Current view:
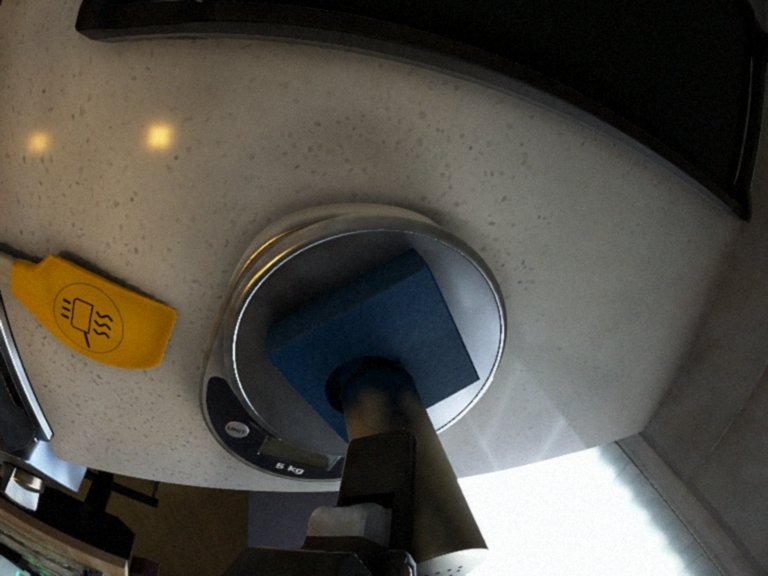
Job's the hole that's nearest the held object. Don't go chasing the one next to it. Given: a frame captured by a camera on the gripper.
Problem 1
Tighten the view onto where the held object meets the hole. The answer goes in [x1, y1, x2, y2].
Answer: [190, 226, 540, 576]
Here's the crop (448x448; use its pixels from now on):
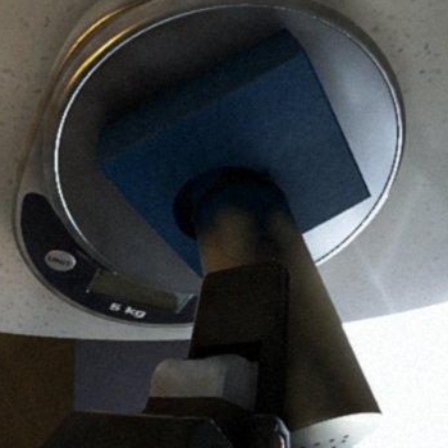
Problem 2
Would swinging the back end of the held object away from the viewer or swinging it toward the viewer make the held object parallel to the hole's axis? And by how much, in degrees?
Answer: away, 1°
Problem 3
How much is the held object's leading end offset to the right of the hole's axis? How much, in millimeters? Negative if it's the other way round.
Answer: 4.7
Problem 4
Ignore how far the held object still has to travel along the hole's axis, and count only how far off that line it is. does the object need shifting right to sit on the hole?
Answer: no
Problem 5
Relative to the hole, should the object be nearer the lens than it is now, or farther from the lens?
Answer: Nearer
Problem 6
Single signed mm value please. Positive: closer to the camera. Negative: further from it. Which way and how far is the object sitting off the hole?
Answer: -2.5
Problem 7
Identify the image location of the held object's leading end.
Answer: (240, 214)
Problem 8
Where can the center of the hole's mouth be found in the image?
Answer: (224, 207)
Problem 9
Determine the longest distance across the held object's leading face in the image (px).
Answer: 97 px
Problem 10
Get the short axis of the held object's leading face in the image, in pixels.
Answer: 70 px
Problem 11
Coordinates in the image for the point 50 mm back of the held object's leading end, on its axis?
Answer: (280, 337)
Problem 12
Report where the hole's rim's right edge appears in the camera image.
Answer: (274, 193)
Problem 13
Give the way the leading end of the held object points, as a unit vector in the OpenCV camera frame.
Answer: [-0.21, -0.41, 0.89]
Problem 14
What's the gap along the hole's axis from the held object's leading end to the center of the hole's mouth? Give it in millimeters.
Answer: 2.7 mm
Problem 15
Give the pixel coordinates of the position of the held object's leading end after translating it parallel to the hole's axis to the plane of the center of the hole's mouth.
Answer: (239, 209)
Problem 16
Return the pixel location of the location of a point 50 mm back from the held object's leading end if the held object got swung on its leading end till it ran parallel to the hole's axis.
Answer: (279, 338)
